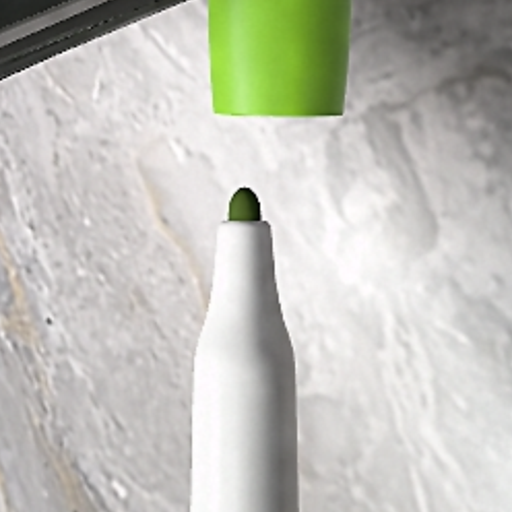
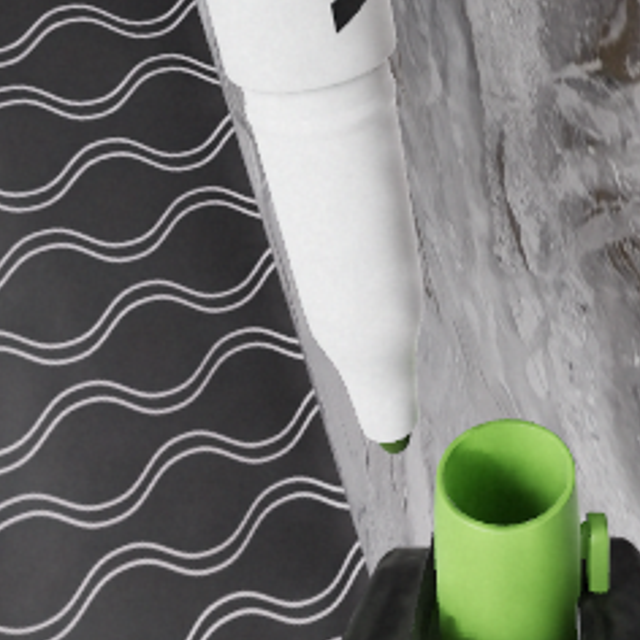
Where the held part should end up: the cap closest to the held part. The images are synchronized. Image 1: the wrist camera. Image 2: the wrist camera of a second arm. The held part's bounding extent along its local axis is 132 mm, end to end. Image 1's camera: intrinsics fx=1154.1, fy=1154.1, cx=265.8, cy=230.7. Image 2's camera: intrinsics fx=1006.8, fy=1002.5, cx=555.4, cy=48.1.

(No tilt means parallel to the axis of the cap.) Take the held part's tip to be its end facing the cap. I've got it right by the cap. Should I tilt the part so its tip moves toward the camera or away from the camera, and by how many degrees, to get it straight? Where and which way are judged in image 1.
Tip toward the camera, 4.9°
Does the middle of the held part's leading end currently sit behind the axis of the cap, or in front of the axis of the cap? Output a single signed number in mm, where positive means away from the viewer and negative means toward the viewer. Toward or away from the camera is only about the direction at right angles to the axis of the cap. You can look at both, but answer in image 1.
-8
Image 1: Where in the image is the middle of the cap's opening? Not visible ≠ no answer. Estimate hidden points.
[278, 114]
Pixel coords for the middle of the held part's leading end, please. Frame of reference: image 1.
[244, 186]
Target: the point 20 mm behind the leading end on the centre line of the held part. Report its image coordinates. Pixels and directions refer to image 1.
[245, 443]
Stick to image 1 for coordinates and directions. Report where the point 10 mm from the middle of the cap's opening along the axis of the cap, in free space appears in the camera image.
[276, 233]
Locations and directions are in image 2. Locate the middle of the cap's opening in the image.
[506, 471]
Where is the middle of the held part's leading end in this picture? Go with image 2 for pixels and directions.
[397, 450]
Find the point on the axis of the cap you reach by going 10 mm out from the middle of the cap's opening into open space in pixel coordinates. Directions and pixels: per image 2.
[502, 375]
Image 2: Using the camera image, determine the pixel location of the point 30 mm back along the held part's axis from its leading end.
[320, 89]
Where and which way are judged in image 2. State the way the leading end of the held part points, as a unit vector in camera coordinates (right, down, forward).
[0.09, 0.90, 0.43]
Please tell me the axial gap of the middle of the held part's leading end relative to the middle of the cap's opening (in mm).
5 mm
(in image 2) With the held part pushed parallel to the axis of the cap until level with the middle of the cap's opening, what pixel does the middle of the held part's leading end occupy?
[402, 501]
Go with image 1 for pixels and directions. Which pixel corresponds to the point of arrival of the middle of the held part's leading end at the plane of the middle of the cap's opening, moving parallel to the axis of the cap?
[245, 117]
